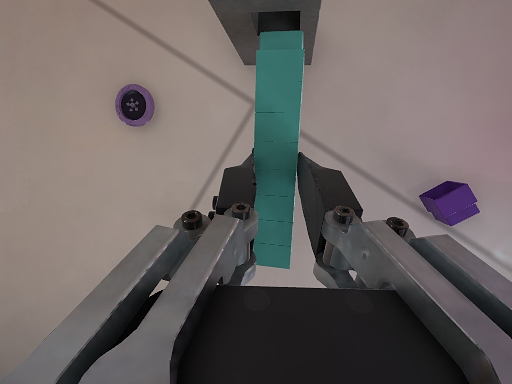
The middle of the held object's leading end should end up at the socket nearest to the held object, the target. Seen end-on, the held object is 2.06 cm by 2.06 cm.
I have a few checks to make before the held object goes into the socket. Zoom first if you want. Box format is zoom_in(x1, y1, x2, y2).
zoom_in(200, 0, 440, 240)
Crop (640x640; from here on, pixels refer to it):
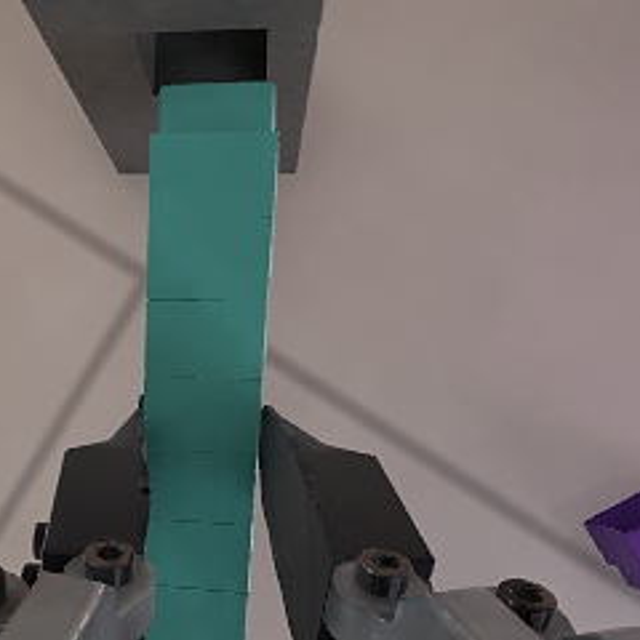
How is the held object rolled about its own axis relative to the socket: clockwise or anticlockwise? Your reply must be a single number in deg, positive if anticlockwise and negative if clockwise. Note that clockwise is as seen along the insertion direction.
1
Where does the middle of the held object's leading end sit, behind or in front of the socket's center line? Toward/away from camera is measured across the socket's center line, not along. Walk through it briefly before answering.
Leading end at (221, 102), socket at (204, 65)
Gap along the axis ≈ 10.1 mm
Pushed straight in, it lands at (224, 38)
Its miss has a component of 26.9 px toward the viewer
Scale that way ≈ 3.02 px/mm
Offset = 26.9 / 3.02 = 8.9 mm
Answer: In front
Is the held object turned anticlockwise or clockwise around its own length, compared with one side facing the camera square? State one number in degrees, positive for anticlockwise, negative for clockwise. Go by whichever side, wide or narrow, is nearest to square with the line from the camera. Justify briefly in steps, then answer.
Across its leading end, its midline runs from (167, 104) to (275, 101)
Square to the camera, that would run from (167, 102) to (275, 102)
So it's rolled about 6° anticlockwise
Answer: 6
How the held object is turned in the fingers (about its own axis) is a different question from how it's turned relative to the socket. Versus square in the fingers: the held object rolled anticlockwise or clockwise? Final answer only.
Anticlockwise
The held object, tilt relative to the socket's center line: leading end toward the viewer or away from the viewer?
Toward
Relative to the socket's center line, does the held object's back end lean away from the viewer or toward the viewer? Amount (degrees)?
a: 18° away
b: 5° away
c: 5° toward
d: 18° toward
b
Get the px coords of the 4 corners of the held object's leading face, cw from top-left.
(158, 84), (275, 79), (275, 119), (175, 122)
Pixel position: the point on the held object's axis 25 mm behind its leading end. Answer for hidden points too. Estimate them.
(213, 256)
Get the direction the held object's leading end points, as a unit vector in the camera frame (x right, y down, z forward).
[0.03, -0.97, -0.24]
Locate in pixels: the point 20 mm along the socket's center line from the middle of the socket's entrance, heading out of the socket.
(198, 180)
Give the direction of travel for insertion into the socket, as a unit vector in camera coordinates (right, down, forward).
[0.05, -0.99, -0.15]
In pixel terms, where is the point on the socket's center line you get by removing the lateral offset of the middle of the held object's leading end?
(201, 124)
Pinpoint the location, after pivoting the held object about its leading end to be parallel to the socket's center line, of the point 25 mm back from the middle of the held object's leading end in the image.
(211, 253)
